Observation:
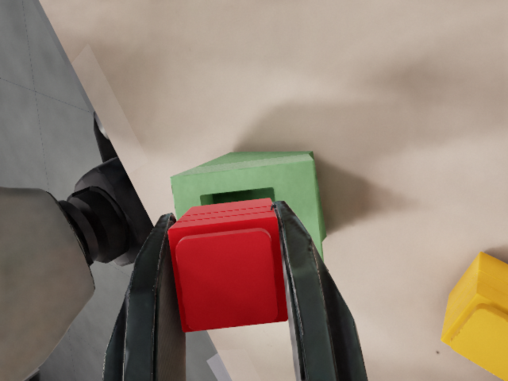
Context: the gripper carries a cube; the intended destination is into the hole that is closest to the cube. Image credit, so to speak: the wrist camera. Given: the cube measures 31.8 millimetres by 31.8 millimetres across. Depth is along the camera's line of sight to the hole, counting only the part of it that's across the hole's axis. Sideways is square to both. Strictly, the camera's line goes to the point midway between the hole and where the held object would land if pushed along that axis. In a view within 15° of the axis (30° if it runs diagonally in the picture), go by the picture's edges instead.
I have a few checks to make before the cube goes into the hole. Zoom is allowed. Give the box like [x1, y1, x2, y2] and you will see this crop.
[150, 130, 340, 320]
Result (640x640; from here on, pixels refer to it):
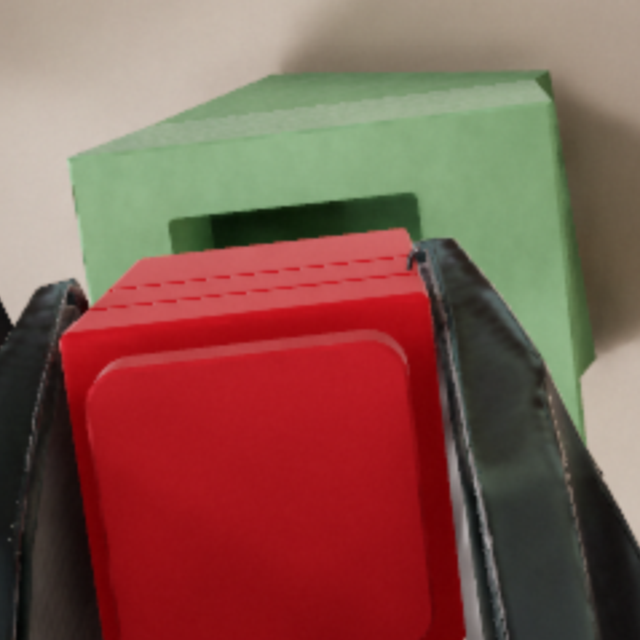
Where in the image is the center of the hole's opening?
(307, 328)
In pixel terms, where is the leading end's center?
(287, 376)
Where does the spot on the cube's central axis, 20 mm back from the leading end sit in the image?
(277, 428)
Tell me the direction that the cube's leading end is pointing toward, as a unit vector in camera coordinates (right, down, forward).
[0.00, -0.12, 0.99]
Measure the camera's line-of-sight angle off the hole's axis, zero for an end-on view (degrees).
17°
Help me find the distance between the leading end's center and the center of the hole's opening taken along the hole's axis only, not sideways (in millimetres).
26.8 mm
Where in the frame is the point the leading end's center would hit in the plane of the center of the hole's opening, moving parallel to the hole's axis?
(315, 318)
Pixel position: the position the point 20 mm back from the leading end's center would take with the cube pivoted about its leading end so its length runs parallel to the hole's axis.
(259, 435)
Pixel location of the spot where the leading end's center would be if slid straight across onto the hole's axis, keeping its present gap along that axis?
(277, 387)
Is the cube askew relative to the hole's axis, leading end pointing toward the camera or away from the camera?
away
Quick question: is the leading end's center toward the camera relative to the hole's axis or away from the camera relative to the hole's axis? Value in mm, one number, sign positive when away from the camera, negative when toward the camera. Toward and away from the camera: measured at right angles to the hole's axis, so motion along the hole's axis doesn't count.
-1.8
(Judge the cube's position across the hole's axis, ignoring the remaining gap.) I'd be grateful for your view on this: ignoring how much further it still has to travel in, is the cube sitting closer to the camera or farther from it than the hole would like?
closer
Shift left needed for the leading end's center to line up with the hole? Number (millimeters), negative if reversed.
0.5
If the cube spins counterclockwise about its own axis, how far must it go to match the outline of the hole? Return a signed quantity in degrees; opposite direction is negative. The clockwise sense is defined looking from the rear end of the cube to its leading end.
1
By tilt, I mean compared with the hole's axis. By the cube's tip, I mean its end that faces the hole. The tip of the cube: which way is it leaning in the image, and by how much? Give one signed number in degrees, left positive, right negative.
4°
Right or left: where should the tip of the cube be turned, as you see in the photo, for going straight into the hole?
right
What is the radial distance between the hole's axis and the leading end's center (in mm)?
1.8 mm
